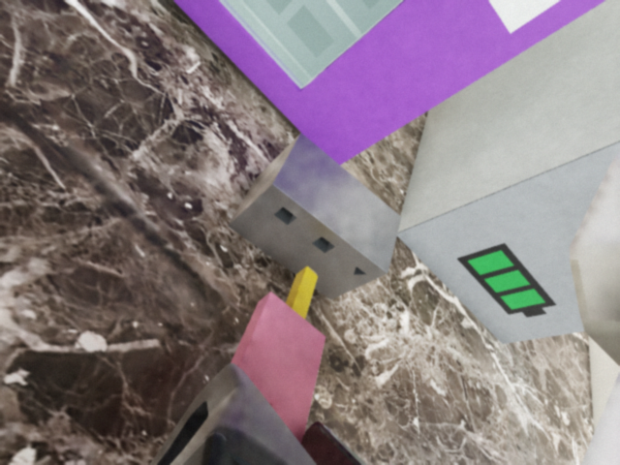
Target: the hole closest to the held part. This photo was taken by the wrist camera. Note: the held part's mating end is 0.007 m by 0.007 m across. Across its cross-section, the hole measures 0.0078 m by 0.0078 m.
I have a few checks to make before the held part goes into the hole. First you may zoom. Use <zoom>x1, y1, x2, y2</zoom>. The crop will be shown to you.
<zoom>240, 230, 370, 360</zoom>
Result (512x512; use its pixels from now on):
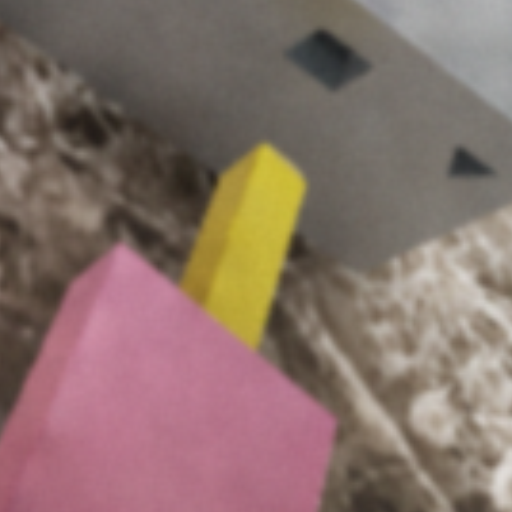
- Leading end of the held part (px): (267, 165)
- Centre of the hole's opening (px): (327, 60)
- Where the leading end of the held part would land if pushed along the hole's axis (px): (301, 80)
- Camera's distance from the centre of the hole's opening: 19.1 cm
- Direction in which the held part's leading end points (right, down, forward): [0.19, -0.50, 0.85]
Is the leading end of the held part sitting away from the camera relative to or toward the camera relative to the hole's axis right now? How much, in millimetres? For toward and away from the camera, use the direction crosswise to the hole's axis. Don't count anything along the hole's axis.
Away, 5.3 mm
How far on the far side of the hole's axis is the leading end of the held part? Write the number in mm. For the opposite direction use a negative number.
5.3
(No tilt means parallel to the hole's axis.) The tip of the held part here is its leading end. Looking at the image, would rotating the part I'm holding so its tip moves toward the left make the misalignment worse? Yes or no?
Yes
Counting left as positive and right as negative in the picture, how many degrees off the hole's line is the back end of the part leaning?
-2°
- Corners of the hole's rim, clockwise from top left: (281, 53), (322, 27), (374, 67), (333, 92)
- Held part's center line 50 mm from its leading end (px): (157, 497)
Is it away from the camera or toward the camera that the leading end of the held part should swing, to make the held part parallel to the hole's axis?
Toward
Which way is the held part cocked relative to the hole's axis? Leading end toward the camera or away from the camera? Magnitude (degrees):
Away, 19°
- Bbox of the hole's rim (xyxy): [281, 27, 374, 92]
